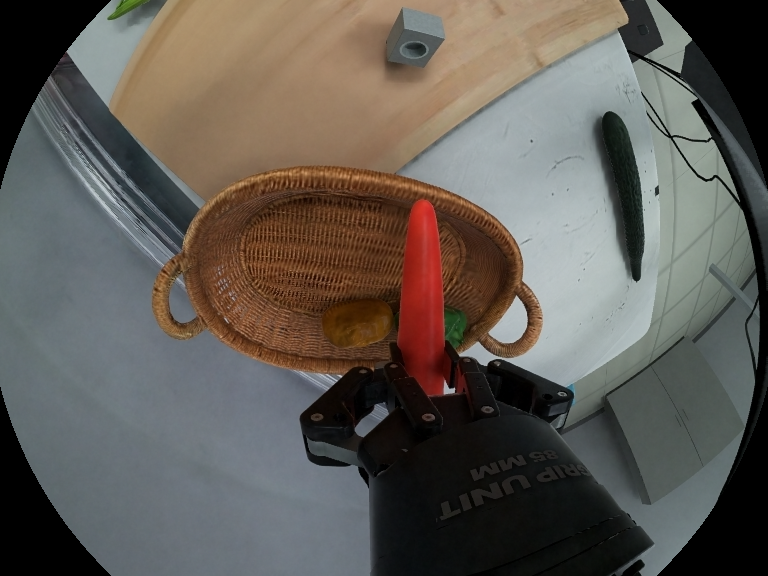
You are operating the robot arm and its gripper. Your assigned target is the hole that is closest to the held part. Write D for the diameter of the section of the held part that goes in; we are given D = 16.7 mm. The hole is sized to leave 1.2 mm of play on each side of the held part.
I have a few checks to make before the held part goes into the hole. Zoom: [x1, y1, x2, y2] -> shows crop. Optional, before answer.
[210, 0, 550, 340]
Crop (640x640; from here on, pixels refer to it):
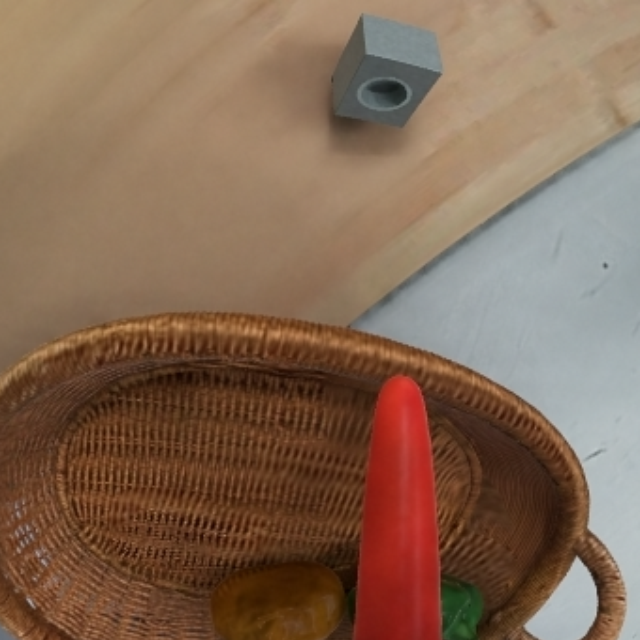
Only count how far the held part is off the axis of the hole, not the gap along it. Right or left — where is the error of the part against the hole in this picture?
Left
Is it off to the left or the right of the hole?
left
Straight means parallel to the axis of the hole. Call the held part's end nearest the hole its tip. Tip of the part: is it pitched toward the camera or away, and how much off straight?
Toward, 9°
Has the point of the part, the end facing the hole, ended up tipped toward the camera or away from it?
Toward the camera
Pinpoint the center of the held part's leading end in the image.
[400, 375]
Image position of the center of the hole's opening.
[384, 94]
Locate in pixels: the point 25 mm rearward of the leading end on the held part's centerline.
[402, 446]
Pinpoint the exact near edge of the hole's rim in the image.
[382, 79]
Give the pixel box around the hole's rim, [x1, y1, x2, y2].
[361, 79, 407, 108]
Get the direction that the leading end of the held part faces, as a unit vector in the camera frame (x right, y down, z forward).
[-0.04, -0.97, -0.25]
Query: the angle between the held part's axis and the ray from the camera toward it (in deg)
86
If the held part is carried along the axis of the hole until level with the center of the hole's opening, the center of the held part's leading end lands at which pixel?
[380, 98]
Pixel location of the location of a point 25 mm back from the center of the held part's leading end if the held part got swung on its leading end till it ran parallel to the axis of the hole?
[402, 446]
